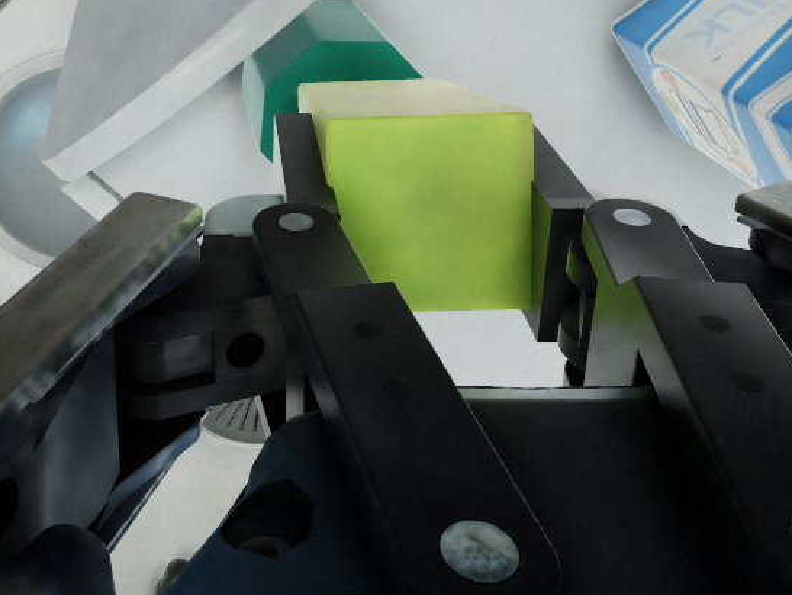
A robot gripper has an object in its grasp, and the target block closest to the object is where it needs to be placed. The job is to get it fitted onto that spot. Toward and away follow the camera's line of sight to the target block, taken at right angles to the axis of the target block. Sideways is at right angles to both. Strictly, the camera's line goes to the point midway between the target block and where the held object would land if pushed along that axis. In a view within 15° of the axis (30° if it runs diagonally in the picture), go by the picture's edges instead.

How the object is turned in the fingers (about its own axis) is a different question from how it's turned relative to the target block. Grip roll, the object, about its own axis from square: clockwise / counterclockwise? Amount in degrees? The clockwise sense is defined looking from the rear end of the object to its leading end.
Counterclockwise, 1 deg
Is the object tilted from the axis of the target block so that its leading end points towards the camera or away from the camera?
Away
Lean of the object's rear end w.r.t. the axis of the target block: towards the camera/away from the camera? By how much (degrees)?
Towards, 14 deg
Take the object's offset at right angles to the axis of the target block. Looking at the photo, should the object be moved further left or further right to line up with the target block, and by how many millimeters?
Further left, 1.4 mm
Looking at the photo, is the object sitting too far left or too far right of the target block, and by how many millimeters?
Too far right, 1.4 mm
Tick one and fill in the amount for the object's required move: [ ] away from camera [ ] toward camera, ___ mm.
Toward camera, 0.9 mm
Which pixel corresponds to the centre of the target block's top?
(347, 123)
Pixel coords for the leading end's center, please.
(372, 150)
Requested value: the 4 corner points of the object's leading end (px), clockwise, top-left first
(297, 82), (443, 77), (446, 217), (301, 222)
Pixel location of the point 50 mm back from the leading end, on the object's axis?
(418, 200)
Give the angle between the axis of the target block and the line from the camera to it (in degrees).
24 deg
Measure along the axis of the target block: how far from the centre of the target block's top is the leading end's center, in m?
0.0159 m
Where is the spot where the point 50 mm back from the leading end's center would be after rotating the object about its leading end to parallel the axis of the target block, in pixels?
(446, 271)
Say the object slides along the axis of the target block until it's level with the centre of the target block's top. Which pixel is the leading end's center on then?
(355, 123)
